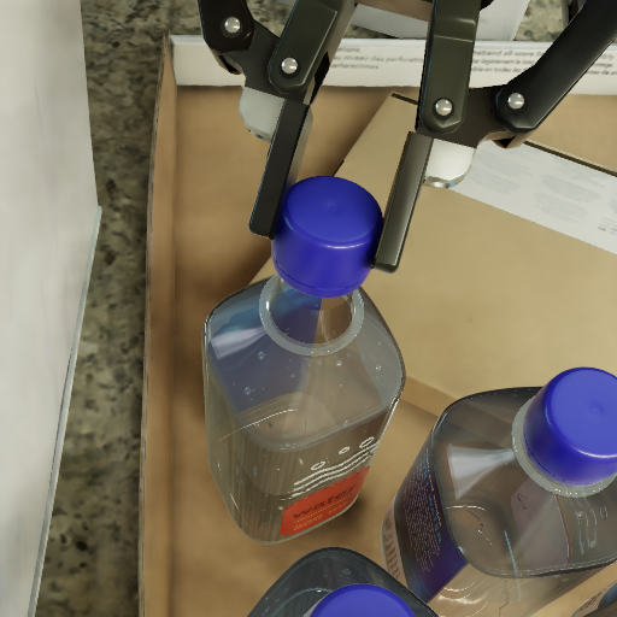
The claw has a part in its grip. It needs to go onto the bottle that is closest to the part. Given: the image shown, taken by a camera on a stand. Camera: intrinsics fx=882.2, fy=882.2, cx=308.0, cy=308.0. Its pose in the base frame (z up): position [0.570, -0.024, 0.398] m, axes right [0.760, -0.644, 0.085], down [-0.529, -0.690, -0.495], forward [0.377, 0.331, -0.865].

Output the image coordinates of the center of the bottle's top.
x=317, y=276
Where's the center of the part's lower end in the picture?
x=320, y=261
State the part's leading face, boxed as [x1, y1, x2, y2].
[271, 225, 369, 299]
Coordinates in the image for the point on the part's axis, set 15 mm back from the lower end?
x=328, y=225
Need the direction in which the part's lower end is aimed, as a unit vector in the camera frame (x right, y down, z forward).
[-0.15, 0.62, 0.77]
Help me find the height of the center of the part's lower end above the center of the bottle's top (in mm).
4
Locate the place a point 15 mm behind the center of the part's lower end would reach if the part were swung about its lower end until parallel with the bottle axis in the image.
x=325, y=232
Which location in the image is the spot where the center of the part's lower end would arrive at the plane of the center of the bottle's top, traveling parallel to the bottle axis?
x=319, y=269
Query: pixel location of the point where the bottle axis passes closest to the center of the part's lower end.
x=318, y=268
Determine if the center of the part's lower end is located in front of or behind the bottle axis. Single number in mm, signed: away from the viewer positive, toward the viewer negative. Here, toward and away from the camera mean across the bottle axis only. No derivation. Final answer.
+3
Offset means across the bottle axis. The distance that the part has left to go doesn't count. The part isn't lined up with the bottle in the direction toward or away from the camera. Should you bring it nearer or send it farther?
Nearer
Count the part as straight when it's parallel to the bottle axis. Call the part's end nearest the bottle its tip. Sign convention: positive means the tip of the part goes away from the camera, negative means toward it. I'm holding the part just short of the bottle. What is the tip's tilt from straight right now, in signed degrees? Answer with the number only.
-10
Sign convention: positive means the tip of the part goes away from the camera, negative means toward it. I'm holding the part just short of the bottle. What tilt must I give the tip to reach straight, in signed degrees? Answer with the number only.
10
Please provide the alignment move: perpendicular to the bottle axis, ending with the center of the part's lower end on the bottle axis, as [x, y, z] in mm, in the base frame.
[-2.2, -1.7, 0.0]
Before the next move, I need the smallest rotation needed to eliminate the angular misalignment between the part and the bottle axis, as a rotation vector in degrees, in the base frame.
[5, -9, 0]
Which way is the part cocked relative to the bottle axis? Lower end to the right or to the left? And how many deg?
2 degrees left
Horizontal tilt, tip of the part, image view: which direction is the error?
Left
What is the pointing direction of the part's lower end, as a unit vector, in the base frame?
[-0.15, -0.08, -0.99]
